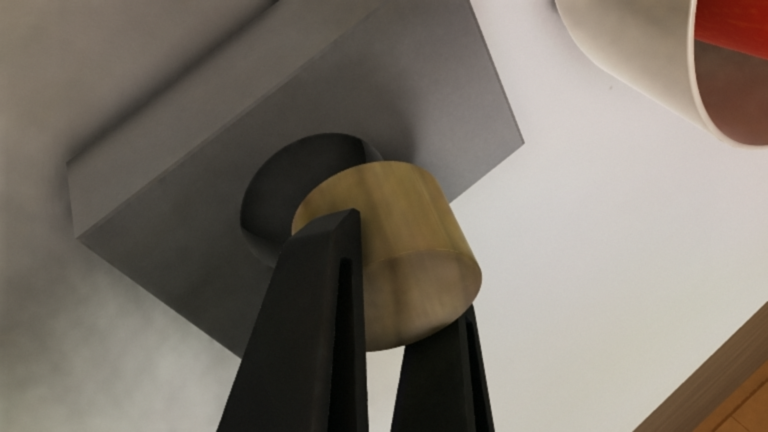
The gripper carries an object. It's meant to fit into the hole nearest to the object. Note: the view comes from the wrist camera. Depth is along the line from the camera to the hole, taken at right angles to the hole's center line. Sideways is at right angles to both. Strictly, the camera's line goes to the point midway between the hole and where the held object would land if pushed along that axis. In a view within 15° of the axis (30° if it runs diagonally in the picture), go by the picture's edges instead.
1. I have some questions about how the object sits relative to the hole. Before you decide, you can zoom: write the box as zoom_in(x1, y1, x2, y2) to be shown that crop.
zoom_in(150, 10, 480, 340)
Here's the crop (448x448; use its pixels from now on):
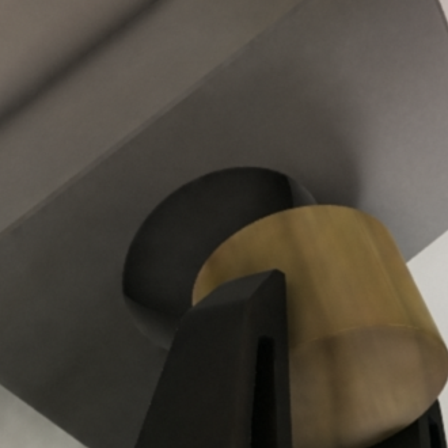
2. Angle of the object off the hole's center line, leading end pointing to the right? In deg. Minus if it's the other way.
15.2
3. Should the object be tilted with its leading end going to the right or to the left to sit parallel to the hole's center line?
left
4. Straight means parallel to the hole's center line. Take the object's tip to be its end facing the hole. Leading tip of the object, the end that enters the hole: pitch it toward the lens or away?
Away
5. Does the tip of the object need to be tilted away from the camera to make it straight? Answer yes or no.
yes
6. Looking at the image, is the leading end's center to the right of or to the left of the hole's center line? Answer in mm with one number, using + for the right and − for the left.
6.6
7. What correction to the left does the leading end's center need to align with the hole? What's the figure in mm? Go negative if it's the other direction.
6.6
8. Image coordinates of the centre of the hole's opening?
(230, 267)
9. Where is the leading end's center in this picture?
(296, 282)
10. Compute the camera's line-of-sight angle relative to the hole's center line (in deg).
38.2
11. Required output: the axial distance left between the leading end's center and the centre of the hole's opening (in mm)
11.9
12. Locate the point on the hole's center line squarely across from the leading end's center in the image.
(260, 307)
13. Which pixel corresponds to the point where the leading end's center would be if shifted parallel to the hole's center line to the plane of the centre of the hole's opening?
(264, 243)
